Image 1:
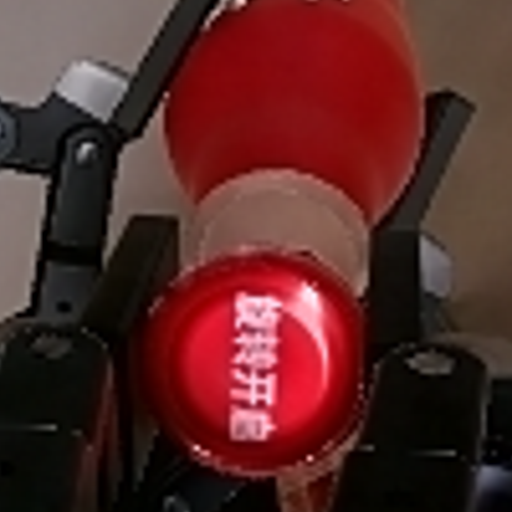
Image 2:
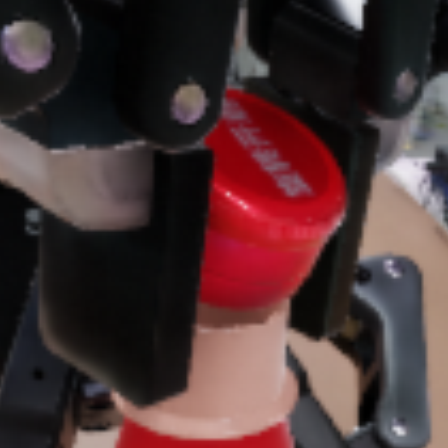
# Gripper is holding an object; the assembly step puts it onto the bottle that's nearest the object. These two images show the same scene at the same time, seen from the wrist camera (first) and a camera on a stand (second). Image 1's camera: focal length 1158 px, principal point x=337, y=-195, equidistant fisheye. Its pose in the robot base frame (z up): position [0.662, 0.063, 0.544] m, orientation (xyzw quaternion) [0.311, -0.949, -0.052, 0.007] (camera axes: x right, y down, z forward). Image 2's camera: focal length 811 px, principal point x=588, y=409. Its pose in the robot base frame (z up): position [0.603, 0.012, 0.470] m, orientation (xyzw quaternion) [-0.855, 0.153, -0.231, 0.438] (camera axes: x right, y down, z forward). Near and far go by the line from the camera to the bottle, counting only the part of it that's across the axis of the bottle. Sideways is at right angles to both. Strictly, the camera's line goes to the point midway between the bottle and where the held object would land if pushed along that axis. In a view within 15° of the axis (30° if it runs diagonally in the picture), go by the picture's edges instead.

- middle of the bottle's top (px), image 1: x=271, y=315
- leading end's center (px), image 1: x=265, y=349
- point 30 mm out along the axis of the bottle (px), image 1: x=253, y=443
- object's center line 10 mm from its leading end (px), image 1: x=259, y=358
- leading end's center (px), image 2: x=213, y=239
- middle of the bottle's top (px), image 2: x=210, y=292
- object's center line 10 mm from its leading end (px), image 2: x=237, y=194
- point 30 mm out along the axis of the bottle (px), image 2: x=215, y=101
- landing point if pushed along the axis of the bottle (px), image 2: x=211, y=292
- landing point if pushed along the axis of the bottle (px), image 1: x=270, y=314

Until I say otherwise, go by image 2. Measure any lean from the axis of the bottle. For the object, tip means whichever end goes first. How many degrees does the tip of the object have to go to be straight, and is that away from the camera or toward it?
20°, toward the camera

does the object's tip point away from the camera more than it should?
yes

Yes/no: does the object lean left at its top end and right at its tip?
no

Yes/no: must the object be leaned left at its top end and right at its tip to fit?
yes
